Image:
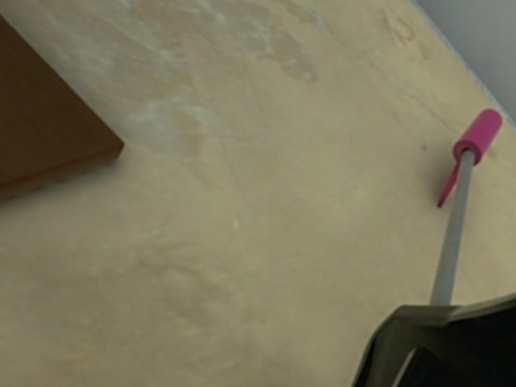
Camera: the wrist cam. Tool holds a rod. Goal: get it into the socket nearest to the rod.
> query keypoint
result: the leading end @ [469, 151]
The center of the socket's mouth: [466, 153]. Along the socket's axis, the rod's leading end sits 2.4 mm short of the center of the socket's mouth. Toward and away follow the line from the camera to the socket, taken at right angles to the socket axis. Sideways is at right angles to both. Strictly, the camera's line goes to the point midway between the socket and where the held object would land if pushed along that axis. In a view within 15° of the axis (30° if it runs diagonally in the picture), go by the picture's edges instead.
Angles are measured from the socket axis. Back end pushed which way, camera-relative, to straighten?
Away from the camera.

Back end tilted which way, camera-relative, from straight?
Toward the camera.

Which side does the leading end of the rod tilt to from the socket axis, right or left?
Left

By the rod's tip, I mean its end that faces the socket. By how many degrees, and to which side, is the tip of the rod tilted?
10° to the left

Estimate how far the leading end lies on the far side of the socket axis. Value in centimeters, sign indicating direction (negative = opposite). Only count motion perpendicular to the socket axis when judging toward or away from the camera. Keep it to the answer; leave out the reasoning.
-0.37
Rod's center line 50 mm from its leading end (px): [460, 199]
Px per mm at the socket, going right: 1.8
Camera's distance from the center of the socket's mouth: 22.4 cm
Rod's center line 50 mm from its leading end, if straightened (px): [435, 200]
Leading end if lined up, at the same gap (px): [465, 155]
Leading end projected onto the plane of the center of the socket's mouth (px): [470, 149]
